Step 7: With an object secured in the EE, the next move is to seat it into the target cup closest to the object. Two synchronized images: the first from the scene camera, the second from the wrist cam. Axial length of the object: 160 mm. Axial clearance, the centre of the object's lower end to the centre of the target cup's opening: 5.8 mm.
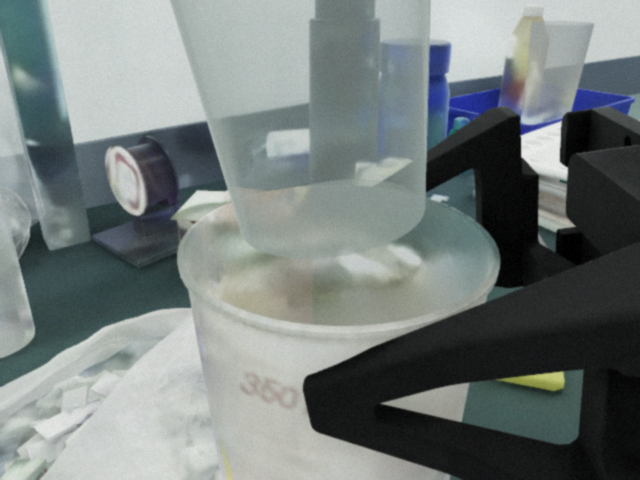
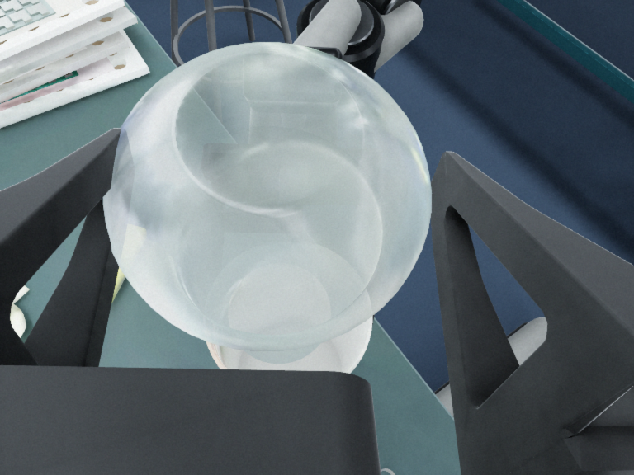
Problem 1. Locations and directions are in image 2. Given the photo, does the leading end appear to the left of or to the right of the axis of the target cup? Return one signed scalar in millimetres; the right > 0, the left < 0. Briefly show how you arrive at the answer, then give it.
Leading end at x=279, y=311, target cup at x=288, y=312
Gap along the axis ≈ 5.8 mm
Pushed straight in, it lands at x=279, y=315
Its miss has a component of 8.5 px to the left
Scale that way ≈ 1.94 px/mm
Offset = 8.5 / 1.94 = 4.4 mm
Answer: -4.4
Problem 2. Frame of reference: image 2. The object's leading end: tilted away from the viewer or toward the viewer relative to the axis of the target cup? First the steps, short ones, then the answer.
Leading end at x=279, y=311
50 mm back along its center line: x=277, y=282
If it were straight, that would be at x=277, y=268
The difference has a component of 13.9 px toward the viewer
At about 2.18 px/mm, that's 13.9 / 2.18 = 6.4 mm
Its tail end leans asin(6.4 / 50) = 7° that way, so its leading end points away from the viewer
Answer: away
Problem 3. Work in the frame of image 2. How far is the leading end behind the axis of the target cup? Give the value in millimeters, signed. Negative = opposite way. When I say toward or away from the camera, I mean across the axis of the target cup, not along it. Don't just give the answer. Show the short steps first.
Image 2: leading end at x=279, y=311, target cup at x=288, y=312
Image 1: leading end at x=331, y=213, target cup at x=337, y=238
Let g be the gap along the axis, d the offset away from image 2's camera, and s the offset to the right in image 2
s ≈ -4.4 mm
In image 2 it looks 0.6 mm out along the axis: 0.36 g + 0.93 d + 0.02 s = 0.6
In image 1 it looks 7.1 mm out along the axis: 0.89 g + 0.03 d - 0.45 s = 7.1
Solving: g = 5.8 mm, d = -1.5 mm
Answer: -1.5
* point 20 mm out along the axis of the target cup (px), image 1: x=338, y=170
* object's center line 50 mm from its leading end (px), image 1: x=305, y=24
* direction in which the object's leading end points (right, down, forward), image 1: [0.13, 0.88, 0.45]
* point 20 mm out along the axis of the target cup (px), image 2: x=288, y=297
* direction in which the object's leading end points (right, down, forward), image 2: [-0.05, 0.38, 0.92]
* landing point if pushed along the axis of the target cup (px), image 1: x=331, y=231
